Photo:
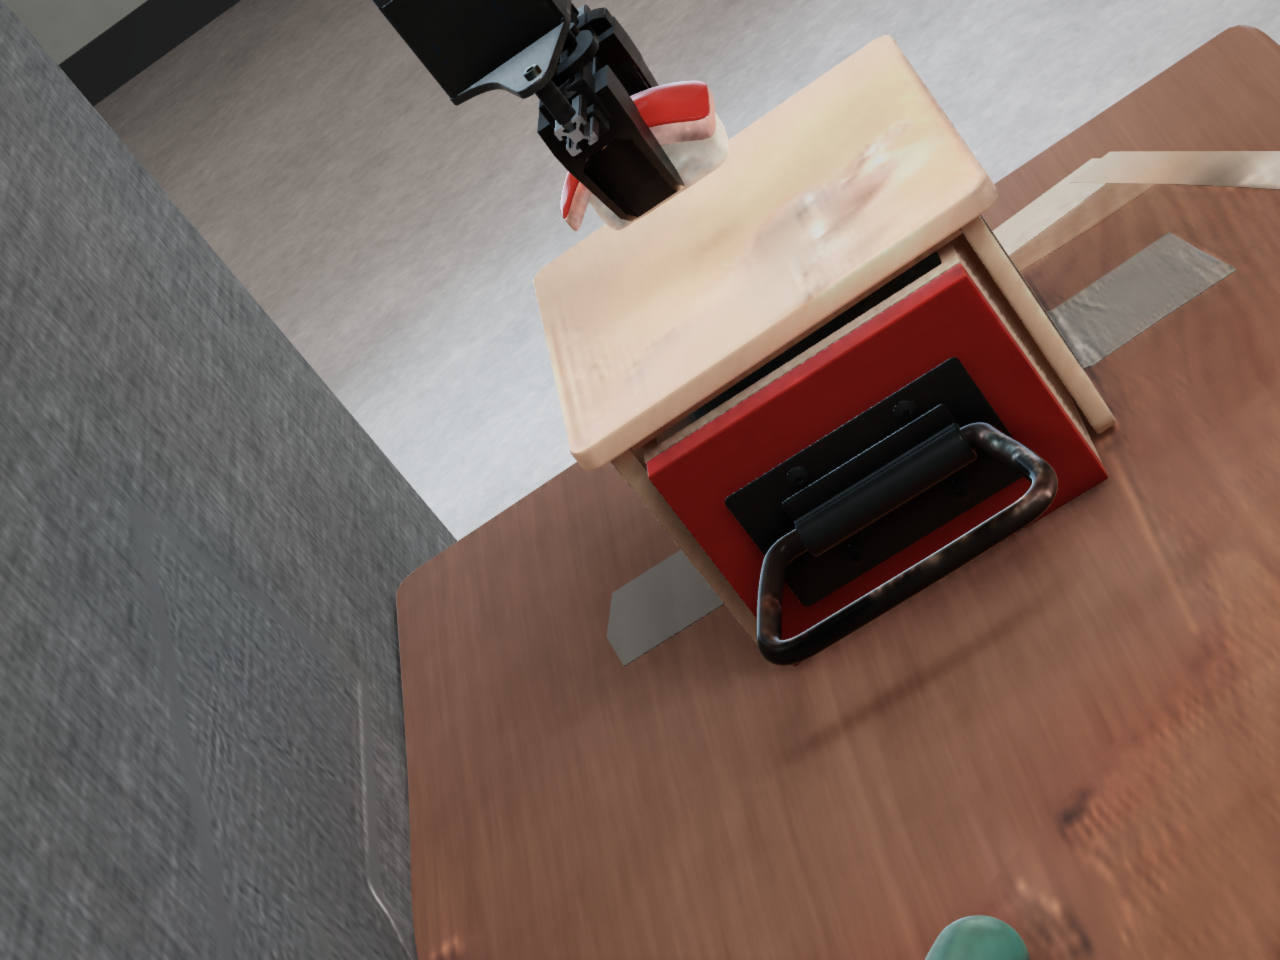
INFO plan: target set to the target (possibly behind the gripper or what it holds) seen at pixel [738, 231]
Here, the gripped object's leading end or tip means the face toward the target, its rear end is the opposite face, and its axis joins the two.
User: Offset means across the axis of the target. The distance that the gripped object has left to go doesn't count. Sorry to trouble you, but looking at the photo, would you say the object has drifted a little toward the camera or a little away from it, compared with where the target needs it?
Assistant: away
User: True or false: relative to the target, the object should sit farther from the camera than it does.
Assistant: False
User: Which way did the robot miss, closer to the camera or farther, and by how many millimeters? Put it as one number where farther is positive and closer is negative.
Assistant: +2.4 mm
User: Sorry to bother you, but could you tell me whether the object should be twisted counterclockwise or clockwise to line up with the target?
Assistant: Counterclockwise
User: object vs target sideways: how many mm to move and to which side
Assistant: 8.8 mm, right
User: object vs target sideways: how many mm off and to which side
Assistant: 8.8 mm, left
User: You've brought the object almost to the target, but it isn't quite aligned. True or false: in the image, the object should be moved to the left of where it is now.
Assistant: False
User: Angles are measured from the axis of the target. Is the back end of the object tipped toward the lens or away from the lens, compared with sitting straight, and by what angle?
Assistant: Away from the lens, 2°
